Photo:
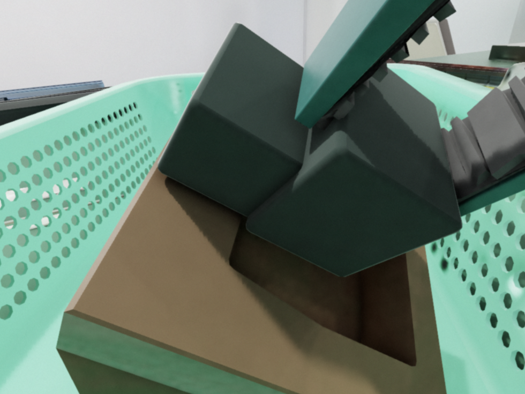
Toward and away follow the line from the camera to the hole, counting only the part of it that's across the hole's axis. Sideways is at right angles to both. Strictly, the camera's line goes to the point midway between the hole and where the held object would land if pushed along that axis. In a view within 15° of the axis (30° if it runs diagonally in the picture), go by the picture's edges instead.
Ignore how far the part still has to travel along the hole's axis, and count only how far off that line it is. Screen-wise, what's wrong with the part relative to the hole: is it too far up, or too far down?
It's too far up on the screen.
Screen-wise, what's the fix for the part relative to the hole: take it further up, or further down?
Take it further down on the screen.
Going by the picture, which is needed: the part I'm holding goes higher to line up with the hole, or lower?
lower
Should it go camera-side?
No.
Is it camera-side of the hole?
Yes.
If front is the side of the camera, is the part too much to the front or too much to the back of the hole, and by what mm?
Too much to the front, 2.9 mm.
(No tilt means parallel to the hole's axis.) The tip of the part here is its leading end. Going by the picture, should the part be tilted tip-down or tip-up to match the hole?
tip-down
